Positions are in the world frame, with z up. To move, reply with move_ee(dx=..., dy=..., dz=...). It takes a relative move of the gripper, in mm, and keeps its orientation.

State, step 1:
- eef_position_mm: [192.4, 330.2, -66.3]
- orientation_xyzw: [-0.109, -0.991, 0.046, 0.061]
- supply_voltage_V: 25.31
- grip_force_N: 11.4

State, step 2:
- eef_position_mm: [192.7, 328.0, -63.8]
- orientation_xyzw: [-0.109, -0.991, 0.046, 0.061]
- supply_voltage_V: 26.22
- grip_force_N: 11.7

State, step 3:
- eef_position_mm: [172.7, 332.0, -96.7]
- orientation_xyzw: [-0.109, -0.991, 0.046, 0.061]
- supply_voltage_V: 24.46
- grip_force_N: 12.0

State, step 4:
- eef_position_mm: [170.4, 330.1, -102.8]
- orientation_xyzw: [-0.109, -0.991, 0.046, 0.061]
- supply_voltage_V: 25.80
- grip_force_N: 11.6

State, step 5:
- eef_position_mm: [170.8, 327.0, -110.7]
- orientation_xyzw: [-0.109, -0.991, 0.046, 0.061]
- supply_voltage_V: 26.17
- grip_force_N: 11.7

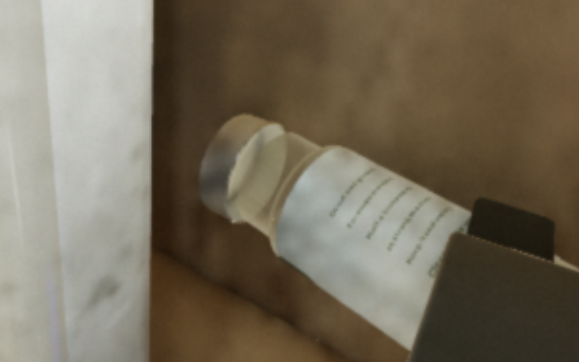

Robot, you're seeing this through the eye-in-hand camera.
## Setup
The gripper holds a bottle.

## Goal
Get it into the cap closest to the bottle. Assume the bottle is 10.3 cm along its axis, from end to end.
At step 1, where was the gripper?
[192.4, 330.2, -66.3]

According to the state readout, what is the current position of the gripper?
[170.8, 327.0, -110.7]

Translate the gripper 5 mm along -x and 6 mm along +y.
move_ee(dx=-5.0, dy=6.0, dz=0.0)
